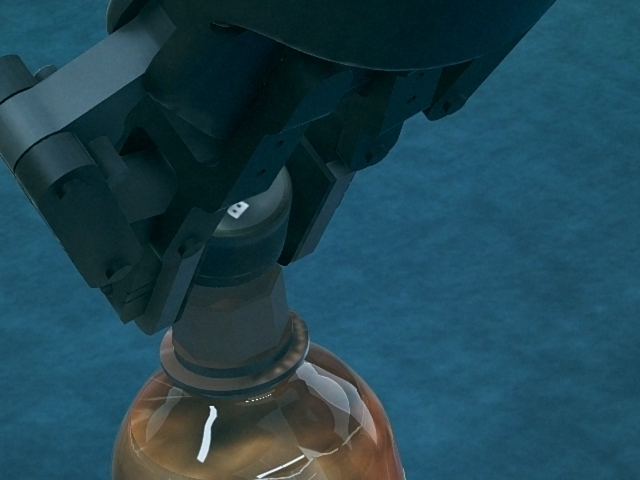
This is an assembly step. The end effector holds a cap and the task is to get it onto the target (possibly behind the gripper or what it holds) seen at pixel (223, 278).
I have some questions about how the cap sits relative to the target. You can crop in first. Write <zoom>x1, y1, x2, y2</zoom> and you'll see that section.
<zoom>70, 140, 300, 370</zoom>
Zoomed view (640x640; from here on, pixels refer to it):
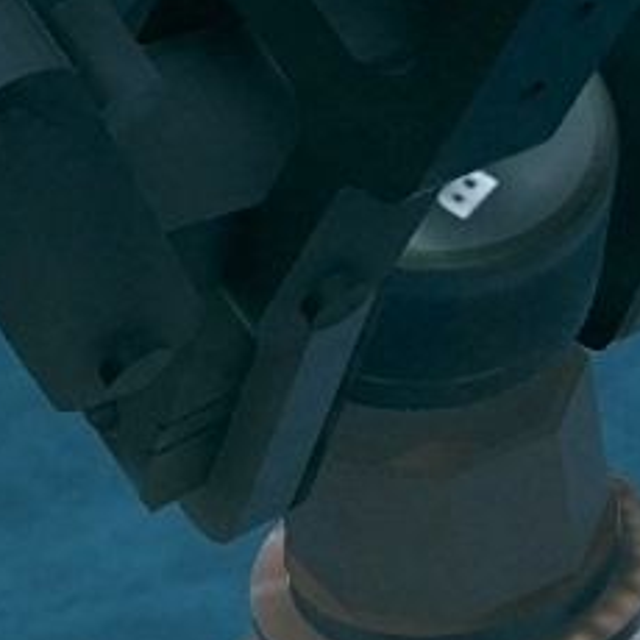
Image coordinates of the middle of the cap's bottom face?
[396, 251]
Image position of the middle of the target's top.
[426, 385]
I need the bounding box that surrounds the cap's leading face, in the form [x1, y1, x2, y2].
[194, 94, 596, 414]
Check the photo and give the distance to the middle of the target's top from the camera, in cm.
51.7 cm
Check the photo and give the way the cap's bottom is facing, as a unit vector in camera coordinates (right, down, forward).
[-0.15, 0.61, 0.78]
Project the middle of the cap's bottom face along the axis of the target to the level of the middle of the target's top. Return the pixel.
[418, 387]
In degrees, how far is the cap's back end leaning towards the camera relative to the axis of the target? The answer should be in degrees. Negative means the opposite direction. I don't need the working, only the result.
18.9
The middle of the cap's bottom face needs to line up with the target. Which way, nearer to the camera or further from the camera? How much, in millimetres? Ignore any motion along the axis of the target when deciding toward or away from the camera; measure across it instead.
further, 0.2 mm
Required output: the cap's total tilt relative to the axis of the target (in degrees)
22.4°
